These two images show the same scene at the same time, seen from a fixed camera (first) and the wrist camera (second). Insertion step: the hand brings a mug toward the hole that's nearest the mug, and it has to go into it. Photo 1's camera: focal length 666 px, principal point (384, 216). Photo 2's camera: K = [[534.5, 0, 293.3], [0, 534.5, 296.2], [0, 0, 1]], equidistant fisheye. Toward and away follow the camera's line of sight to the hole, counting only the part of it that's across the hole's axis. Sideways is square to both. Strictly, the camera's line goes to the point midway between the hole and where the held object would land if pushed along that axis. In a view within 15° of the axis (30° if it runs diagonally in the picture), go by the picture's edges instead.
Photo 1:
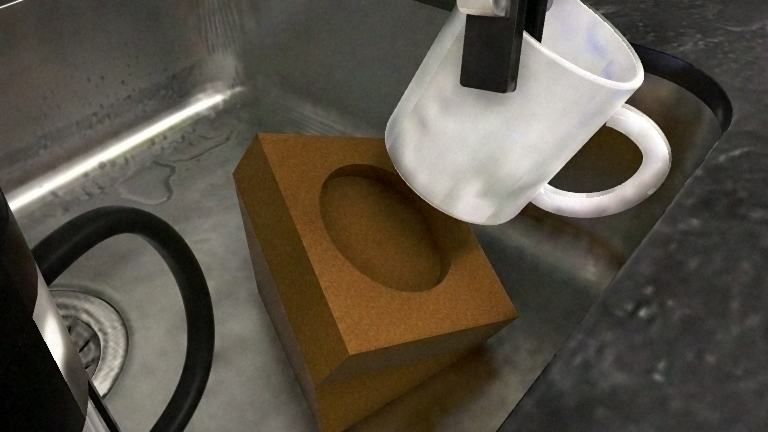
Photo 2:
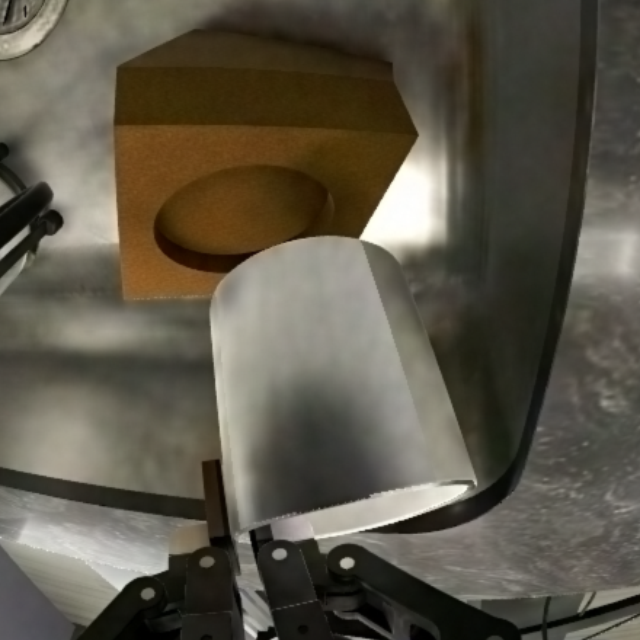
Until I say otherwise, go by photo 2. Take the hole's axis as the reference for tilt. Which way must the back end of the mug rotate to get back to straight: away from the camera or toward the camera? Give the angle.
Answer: Away from the camera, 5°
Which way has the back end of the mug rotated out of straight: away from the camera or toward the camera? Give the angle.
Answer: Toward the camera, 5°
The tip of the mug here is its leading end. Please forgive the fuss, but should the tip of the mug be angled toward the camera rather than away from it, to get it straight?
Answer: Yes
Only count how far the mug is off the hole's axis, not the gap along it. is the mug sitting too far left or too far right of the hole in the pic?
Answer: too far right
